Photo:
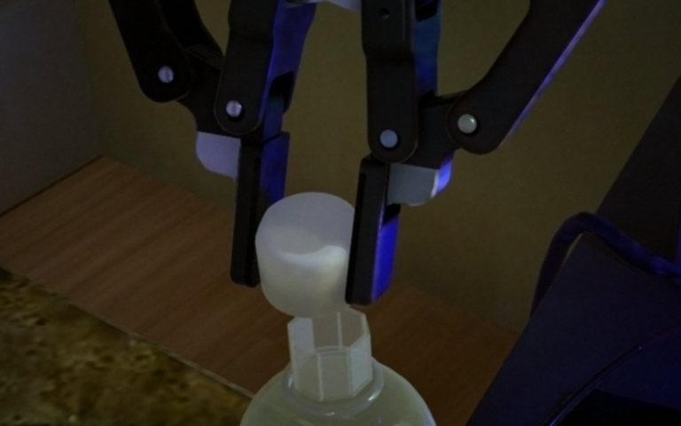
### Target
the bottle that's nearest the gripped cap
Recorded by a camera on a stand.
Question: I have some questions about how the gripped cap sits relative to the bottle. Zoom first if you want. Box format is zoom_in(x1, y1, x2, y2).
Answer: zoom_in(220, 190, 430, 400)
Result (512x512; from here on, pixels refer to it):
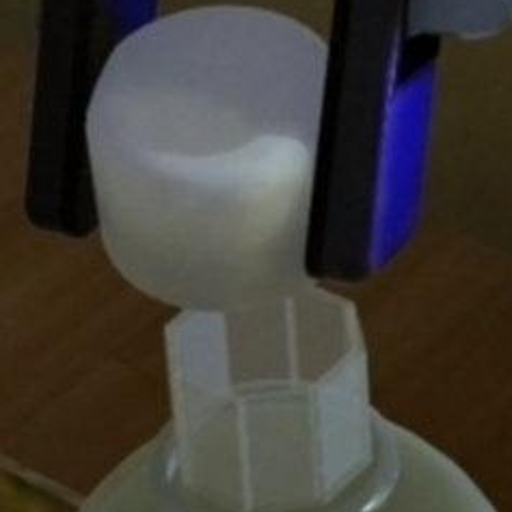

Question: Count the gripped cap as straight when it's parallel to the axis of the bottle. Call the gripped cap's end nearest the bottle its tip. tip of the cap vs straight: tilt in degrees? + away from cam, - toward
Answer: +11°

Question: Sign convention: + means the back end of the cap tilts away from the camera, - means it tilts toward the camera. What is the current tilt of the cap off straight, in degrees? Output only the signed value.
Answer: -11

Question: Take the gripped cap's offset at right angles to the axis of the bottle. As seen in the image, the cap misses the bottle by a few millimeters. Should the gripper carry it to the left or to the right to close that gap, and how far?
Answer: To the right, 2.7 mm

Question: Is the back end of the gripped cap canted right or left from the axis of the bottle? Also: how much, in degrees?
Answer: 3 degrees left

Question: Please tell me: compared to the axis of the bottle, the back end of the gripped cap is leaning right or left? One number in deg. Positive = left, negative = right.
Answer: 3

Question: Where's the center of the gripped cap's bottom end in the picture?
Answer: (231, 214)

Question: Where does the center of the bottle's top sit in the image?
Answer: (264, 338)

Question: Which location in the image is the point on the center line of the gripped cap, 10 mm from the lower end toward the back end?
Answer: (222, 149)

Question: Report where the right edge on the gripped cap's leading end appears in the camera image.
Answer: (362, 201)

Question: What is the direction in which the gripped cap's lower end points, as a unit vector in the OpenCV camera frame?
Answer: [0.08, 0.71, 0.70]

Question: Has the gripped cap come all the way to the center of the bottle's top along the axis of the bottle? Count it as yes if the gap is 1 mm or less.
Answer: No

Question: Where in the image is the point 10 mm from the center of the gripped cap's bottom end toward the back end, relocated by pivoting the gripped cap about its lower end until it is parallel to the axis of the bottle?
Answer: (225, 137)

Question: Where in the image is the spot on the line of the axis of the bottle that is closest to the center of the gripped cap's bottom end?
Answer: (256, 214)

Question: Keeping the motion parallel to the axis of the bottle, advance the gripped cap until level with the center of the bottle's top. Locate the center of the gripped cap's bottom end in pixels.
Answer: (240, 337)

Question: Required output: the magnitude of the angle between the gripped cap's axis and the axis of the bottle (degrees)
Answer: 11
